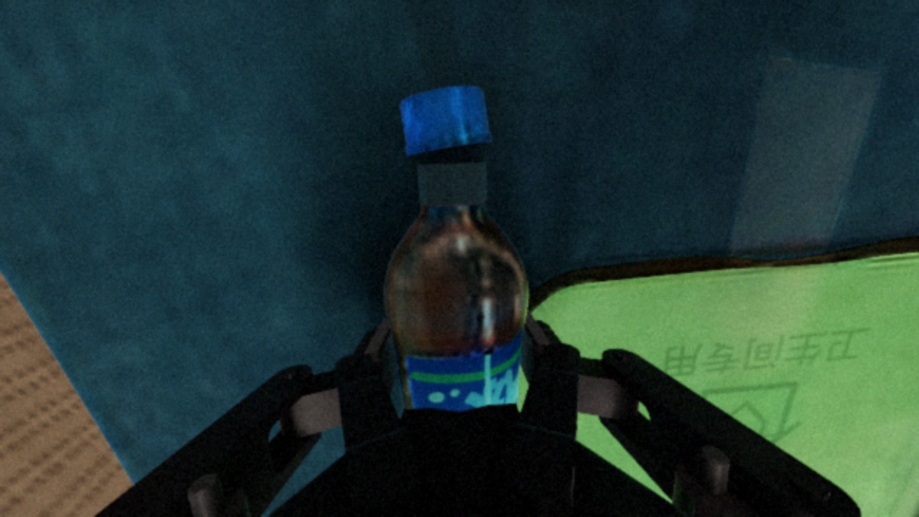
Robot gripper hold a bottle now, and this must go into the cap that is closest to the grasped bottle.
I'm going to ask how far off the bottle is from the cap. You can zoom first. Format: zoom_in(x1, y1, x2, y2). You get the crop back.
zoom_in(310, 80, 610, 380)
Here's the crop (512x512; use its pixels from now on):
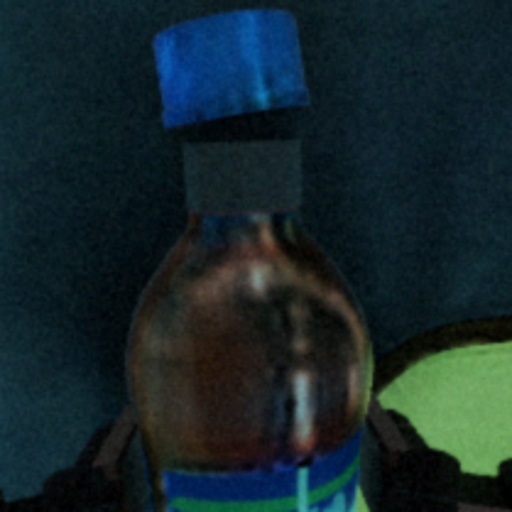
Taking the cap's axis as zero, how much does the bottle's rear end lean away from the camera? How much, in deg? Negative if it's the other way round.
-1
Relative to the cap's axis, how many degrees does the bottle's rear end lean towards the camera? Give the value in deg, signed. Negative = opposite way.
1
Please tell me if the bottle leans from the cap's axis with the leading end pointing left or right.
Right
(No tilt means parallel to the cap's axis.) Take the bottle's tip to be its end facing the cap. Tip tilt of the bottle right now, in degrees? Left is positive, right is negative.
-7°
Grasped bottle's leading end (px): [241, 141]
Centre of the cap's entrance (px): [237, 116]
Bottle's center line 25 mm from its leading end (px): [246, 254]
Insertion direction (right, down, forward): [-0.16, -0.93, -0.32]
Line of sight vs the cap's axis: 89°
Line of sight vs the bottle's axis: 90°
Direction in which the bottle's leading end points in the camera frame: [-0.03, -0.95, -0.30]
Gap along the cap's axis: 5.3 mm
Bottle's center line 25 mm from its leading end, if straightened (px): [259, 252]
